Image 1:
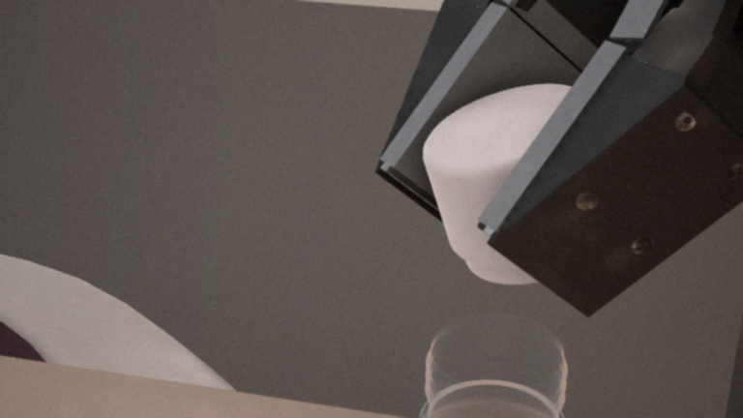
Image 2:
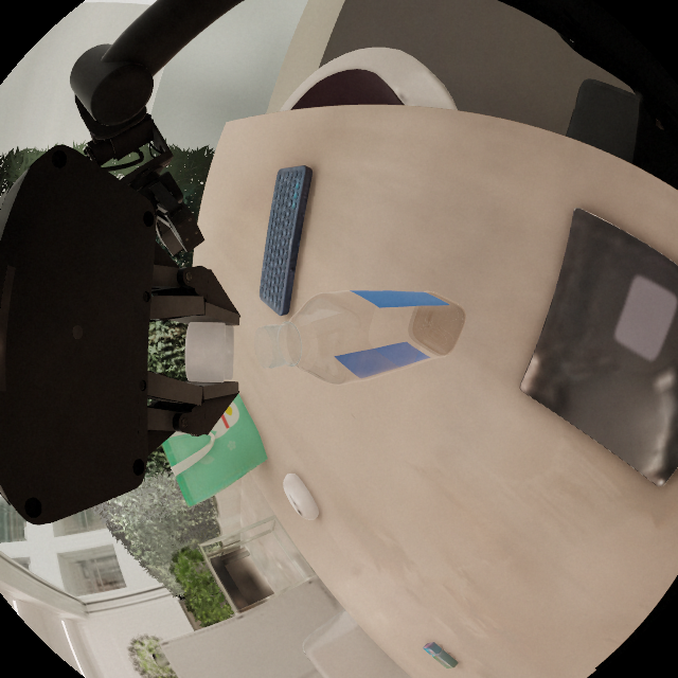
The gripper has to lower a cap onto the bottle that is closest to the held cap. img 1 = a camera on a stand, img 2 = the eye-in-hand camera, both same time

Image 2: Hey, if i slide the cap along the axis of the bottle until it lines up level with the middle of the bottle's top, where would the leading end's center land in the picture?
[271, 347]
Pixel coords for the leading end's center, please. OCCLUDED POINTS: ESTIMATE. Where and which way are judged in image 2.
[232, 352]
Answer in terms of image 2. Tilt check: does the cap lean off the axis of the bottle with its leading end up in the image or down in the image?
Down
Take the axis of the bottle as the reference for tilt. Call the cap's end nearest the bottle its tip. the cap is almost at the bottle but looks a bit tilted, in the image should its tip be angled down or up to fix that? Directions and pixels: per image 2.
its tip should be angled up.
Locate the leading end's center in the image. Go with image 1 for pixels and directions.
[542, 239]
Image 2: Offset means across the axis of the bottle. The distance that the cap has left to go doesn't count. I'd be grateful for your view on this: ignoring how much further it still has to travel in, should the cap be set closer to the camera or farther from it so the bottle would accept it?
farther
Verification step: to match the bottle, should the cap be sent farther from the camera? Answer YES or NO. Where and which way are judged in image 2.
YES
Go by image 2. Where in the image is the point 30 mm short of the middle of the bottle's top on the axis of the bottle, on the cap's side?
[218, 354]
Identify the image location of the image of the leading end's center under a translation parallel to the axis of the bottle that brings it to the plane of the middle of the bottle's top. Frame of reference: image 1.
[533, 349]
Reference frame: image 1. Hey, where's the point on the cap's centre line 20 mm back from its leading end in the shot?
[513, 145]
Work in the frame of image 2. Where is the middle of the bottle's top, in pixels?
[265, 347]
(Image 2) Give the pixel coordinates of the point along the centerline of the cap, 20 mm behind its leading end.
[196, 351]
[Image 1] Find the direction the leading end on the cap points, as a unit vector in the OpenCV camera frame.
[0.31, 0.84, 0.44]
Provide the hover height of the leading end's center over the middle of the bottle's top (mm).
24.5 mm
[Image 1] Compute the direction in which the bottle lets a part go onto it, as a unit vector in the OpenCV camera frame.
[-0.01, 0.87, 0.49]
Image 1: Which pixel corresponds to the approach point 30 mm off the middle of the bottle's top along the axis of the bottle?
[505, 222]
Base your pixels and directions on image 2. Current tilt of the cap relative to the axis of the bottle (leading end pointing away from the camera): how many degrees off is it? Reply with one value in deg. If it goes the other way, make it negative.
-16
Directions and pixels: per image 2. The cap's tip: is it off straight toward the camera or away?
Toward, by 16°.
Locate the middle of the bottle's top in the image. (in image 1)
[496, 359]
